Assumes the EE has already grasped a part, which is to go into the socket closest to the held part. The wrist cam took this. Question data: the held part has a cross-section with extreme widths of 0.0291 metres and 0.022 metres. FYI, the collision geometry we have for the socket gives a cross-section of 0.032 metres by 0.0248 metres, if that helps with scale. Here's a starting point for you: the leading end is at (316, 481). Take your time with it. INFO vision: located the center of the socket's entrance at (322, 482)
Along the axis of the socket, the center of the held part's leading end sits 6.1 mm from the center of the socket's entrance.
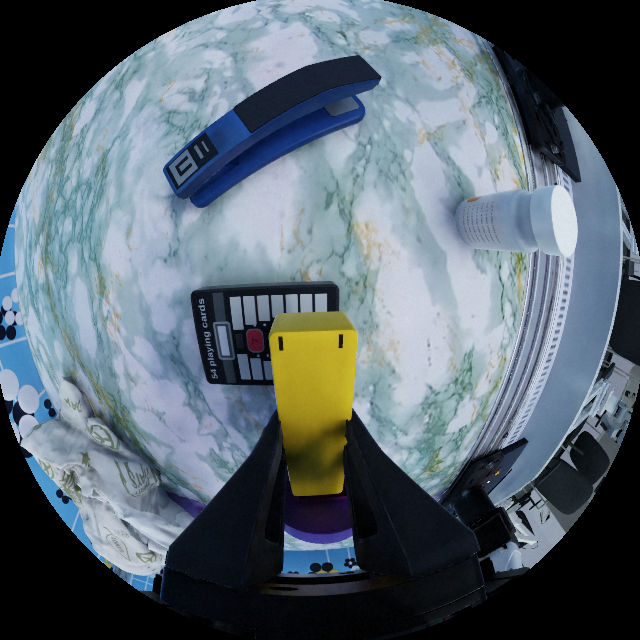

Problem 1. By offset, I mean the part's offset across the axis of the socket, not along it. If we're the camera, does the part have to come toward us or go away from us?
away from us

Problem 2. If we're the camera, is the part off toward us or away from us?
toward us

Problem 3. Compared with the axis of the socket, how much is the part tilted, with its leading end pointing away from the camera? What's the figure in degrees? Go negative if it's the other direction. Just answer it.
+1

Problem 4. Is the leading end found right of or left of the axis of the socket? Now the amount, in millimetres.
3.6 mm left

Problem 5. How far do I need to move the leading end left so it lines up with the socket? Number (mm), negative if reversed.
-3.6

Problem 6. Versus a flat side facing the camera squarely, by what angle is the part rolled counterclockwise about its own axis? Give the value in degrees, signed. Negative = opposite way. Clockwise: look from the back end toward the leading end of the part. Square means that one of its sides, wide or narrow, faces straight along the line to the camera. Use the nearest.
+3

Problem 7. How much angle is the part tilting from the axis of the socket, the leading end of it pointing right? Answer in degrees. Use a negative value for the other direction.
0

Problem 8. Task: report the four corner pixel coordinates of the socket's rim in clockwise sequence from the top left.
(297, 468), (344, 465), (350, 495), (297, 499)

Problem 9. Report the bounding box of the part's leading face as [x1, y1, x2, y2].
[292, 466, 342, 497]

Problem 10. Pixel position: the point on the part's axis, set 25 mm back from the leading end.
(315, 459)

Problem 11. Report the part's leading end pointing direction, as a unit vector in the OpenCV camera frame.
[0.01, 0.95, 0.31]

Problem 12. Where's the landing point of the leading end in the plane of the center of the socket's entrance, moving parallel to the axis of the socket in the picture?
(316, 486)
